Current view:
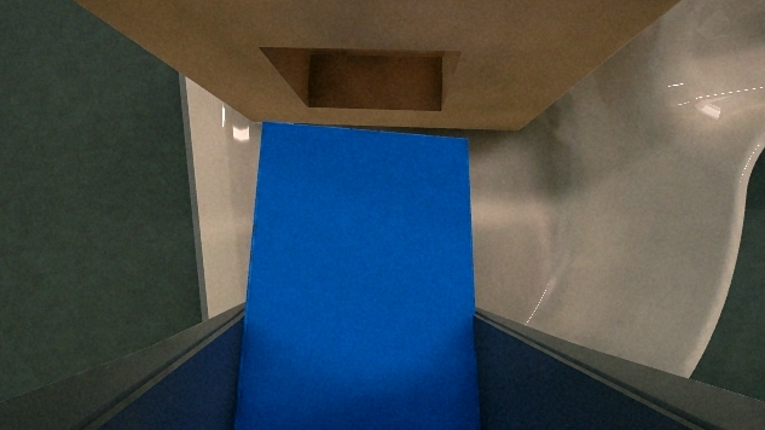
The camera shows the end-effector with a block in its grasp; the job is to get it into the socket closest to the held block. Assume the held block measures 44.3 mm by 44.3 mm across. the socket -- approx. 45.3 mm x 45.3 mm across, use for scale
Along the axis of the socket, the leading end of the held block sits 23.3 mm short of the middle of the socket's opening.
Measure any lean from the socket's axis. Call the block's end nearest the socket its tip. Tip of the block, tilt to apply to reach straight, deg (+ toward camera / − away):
12°

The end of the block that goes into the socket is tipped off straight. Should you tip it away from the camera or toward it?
toward

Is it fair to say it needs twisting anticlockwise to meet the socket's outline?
Yes

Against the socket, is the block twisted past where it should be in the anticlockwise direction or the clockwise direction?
clockwise

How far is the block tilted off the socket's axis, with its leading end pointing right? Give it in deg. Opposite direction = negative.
-1

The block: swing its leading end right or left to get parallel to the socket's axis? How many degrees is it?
right, 1 degree

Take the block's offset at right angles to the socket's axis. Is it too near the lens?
Yes

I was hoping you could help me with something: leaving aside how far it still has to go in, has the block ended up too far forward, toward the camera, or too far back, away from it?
forward

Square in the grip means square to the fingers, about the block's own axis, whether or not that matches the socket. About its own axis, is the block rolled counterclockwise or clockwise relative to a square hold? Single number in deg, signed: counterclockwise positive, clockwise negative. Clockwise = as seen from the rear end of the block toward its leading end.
-3
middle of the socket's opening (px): [367, 85]
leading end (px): [358, 166]
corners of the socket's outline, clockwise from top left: [257, 46], [462, 51], [441, 111], [307, 107]
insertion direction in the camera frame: [0.05, -1.00, 0.02]
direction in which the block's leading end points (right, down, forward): [0.01, -0.97, 0.24]
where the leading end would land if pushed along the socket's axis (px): [362, 79]
